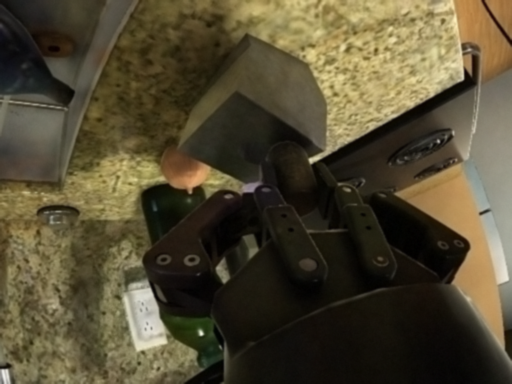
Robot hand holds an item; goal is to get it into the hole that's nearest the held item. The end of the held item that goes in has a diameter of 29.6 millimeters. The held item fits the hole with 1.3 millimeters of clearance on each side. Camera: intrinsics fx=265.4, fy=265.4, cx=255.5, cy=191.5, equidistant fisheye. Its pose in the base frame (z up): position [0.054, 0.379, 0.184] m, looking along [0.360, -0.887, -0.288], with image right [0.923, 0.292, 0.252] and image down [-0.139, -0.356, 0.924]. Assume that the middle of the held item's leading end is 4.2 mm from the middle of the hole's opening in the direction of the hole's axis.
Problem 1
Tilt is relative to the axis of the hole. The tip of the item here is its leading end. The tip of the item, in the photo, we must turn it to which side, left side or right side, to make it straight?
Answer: right
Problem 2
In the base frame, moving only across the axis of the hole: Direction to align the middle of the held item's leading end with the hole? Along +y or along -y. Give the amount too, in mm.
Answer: -y, 15 mm
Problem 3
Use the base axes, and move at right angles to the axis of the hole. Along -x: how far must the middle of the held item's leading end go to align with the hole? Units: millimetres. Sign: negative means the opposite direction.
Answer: 15
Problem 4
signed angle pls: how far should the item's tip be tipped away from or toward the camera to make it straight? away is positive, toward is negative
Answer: -20°
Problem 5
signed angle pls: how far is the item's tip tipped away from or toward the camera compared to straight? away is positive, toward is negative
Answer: +20°
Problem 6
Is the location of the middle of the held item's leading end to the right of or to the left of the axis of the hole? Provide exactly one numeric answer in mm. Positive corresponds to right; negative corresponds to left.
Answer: 20
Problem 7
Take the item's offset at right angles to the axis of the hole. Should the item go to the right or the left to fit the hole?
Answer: It should go to the left.
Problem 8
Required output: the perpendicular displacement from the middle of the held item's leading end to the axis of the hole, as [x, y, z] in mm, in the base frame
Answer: [-15.1, -15.0, -7.1]
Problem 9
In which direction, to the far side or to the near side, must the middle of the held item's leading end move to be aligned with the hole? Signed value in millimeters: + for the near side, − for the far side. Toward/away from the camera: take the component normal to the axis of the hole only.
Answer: -10
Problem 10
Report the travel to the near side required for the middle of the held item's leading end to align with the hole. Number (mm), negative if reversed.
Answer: -10
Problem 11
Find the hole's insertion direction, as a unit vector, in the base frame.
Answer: [0.43, 0.00, -0.90]
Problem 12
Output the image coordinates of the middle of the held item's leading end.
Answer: x=285, y=155
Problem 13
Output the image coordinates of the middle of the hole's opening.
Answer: x=258, y=153
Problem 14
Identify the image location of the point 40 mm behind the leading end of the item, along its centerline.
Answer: x=294, y=196
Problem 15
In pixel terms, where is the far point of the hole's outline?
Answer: x=257, y=164
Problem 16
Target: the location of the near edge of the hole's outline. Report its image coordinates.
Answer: x=259, y=141
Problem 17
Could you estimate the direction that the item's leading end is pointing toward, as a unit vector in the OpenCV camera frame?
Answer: [-0.06, -0.72, 0.69]
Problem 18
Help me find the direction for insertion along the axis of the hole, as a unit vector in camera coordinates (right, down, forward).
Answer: [0.16, -0.90, 0.41]
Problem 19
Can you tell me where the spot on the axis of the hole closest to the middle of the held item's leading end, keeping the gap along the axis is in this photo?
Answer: x=257, y=158
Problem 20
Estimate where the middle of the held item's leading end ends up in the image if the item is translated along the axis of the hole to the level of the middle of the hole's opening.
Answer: x=286, y=150
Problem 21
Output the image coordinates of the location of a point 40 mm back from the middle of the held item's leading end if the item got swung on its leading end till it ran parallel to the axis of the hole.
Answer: x=278, y=206
